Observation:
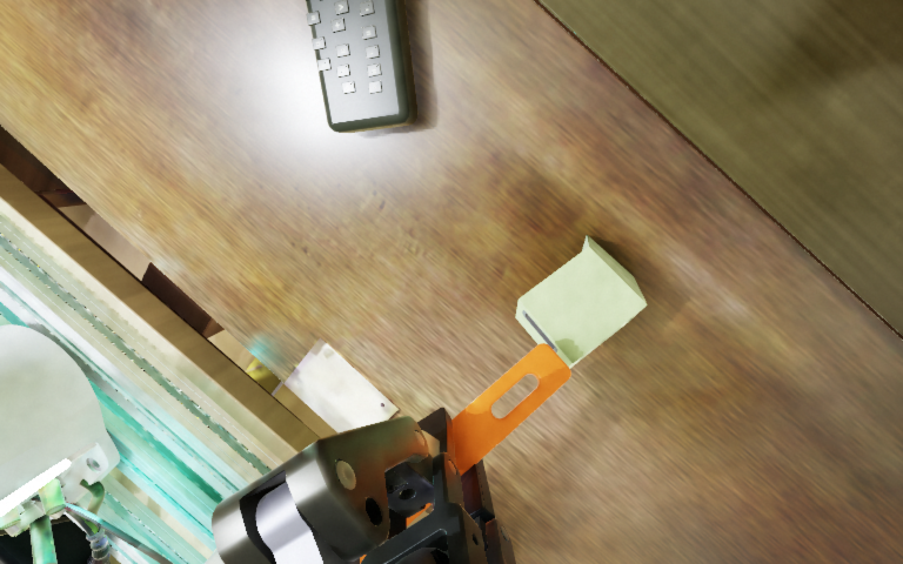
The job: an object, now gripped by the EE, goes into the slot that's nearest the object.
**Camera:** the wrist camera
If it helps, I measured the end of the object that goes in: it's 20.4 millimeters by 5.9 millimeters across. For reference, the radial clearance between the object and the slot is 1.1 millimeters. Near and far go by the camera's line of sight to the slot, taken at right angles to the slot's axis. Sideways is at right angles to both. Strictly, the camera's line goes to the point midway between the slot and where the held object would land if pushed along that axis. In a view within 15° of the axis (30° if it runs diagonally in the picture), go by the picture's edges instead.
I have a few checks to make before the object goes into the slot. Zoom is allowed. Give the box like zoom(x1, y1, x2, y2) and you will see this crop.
zoom(450, 260, 690, 500)
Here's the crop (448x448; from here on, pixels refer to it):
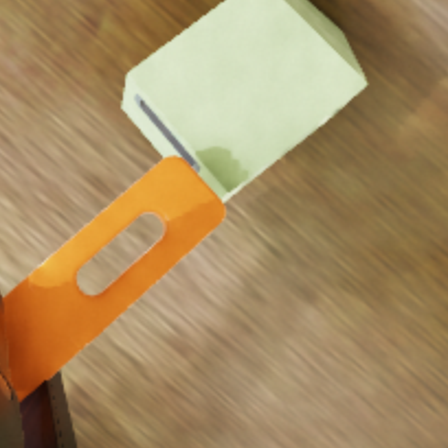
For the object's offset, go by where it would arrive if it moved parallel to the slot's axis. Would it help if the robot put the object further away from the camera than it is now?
Yes
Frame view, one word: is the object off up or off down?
down
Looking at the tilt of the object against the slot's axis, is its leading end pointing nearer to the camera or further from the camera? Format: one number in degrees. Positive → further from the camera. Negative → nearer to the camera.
5
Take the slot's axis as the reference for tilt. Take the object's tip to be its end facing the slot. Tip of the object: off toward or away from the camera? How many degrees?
Away, 5°
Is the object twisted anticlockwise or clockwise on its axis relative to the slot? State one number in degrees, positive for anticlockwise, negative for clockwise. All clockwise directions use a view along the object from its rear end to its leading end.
-6
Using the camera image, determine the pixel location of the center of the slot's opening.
[166, 133]
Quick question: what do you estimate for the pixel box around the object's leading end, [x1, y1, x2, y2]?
[173, 150, 232, 211]
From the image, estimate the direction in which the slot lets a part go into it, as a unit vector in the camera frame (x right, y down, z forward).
[0.80, -0.58, 0.14]
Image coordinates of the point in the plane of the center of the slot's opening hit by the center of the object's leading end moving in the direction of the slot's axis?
[219, 167]
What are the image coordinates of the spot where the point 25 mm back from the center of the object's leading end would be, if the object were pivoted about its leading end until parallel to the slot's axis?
[122, 243]
